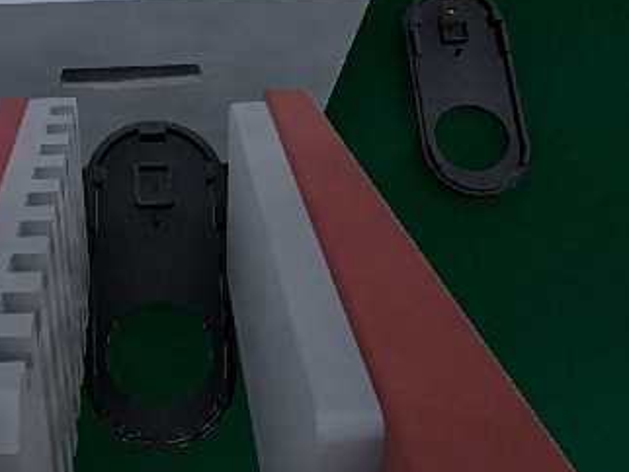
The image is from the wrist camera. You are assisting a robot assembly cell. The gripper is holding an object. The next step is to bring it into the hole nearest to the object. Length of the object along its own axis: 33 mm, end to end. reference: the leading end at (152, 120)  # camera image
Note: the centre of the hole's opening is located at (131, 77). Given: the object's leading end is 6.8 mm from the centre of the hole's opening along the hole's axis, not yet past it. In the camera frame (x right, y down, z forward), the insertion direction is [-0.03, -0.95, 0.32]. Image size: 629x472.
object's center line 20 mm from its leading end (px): (157, 311)
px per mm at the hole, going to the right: 9.1
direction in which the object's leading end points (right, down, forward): [-0.02, -0.95, 0.31]
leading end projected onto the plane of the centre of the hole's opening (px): (149, 61)
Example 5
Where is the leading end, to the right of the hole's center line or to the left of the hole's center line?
right
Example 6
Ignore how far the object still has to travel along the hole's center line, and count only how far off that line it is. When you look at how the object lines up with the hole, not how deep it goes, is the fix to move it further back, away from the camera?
Yes
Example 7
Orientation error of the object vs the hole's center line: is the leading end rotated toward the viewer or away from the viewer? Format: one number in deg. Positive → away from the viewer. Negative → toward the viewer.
0
